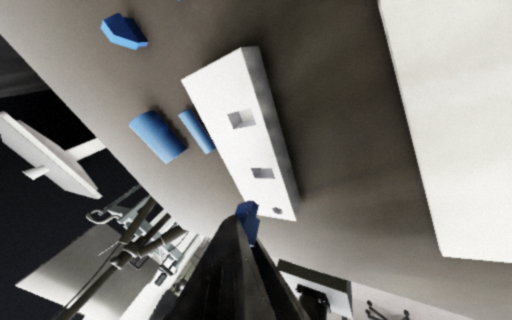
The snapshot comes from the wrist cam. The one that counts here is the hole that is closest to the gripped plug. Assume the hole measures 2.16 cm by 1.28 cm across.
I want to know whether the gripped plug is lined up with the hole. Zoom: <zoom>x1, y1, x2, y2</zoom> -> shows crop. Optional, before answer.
<zoom>210, 160, 310, 260</zoom>
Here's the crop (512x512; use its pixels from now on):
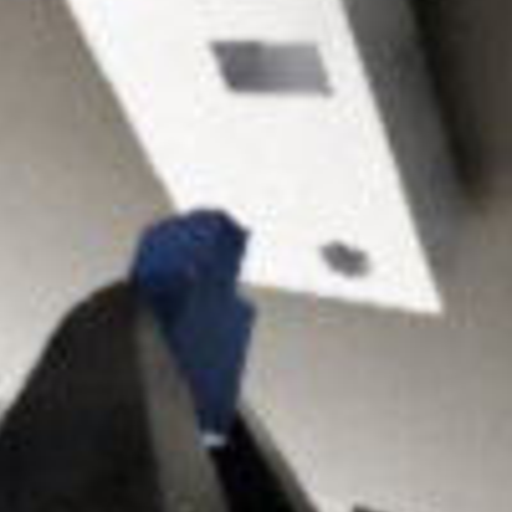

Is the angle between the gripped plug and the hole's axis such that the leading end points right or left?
Left

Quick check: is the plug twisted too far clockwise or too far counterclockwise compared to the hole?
counterclockwise

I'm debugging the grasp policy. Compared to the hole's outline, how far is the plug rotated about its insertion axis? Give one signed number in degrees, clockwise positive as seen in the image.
-21°

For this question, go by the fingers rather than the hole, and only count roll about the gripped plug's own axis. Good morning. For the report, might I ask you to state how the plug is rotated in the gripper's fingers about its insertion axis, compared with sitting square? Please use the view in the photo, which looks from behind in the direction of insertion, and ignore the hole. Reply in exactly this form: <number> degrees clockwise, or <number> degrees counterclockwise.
7 degrees counterclockwise

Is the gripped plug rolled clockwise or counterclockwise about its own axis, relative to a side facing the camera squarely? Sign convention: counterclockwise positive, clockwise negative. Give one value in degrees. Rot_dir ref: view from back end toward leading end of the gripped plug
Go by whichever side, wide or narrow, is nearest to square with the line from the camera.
-36
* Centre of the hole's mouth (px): (269, 68)
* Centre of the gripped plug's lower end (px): (191, 231)
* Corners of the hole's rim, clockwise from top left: (206, 41), (315, 38), (335, 96), (230, 94)
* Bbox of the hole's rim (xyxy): [206, 38, 335, 96]
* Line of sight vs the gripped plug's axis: 60°
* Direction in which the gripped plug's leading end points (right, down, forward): [0.22, -0.65, 0.73]
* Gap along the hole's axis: 35 mm
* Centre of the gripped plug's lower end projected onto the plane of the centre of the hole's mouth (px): (280, 73)
